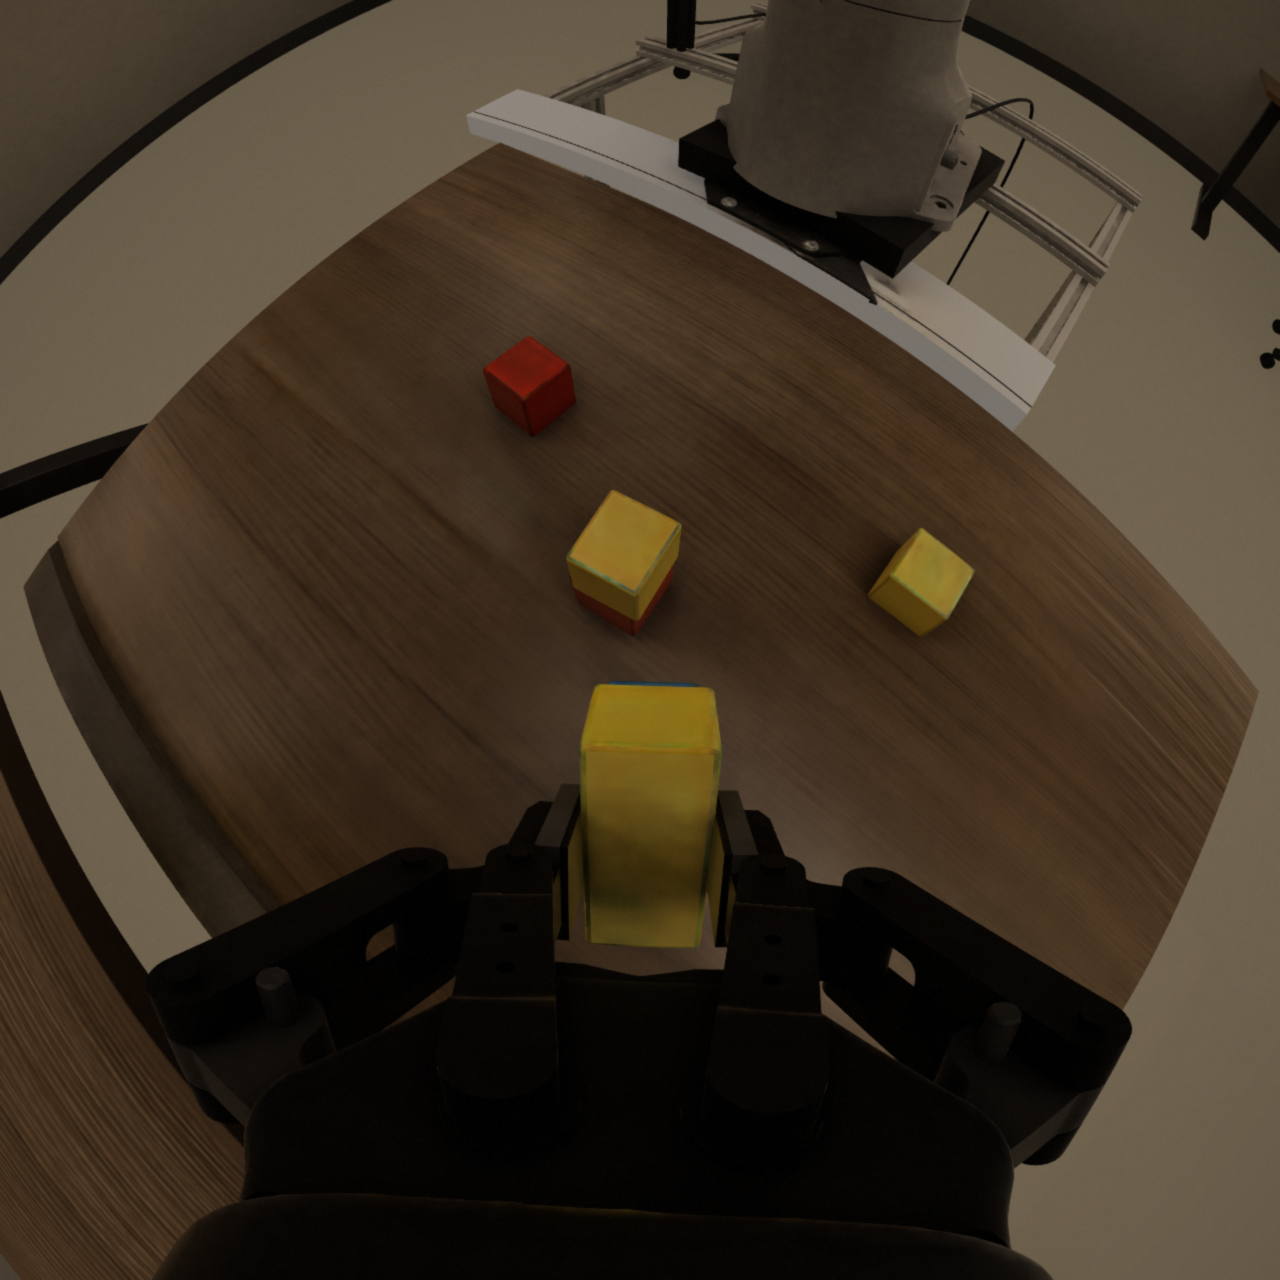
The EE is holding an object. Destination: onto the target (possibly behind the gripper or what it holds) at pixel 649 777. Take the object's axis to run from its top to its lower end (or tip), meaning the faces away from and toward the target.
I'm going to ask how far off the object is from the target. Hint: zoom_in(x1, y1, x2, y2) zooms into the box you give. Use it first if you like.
zoom_in(380, 590, 800, 1010)
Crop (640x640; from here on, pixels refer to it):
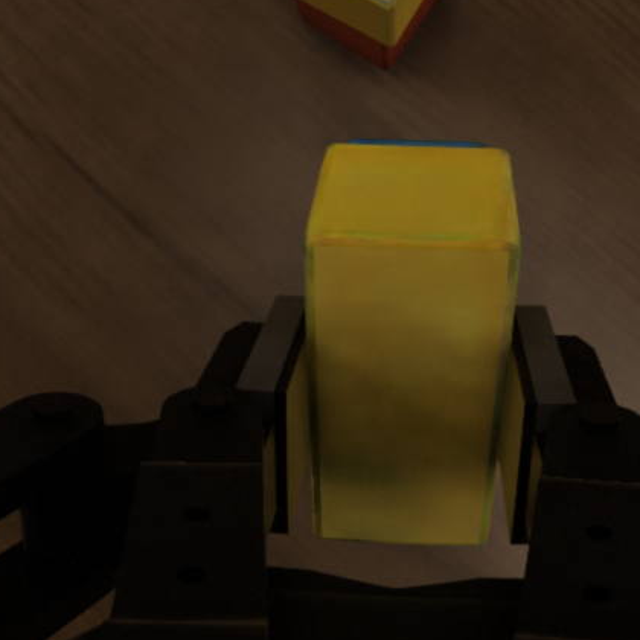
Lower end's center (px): (411, 304)
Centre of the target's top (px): (411, 285)
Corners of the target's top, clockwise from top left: (342, 137), (487, 141), (482, 435), (331, 431)
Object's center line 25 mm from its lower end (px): (407, 397)
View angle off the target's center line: 3°

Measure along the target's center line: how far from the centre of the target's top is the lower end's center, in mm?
Unclear from nearly end-on: about 23 to 43 mm. A side view would help.
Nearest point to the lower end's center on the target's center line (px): (411, 278)
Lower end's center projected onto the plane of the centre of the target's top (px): (411, 307)
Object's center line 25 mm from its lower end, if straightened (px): (412, 299)

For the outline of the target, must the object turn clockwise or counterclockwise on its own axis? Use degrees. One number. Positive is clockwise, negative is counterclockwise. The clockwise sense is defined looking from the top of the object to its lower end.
-1

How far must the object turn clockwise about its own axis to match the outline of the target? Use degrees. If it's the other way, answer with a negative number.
-1

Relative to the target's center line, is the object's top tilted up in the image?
No

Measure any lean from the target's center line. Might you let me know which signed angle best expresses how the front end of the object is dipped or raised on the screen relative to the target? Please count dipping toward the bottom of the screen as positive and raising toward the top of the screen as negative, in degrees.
-36°

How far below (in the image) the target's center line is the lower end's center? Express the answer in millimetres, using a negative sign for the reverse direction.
4

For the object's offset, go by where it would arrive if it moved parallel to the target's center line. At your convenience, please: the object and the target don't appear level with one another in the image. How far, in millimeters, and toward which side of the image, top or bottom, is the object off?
Toward the bottom, 4 mm
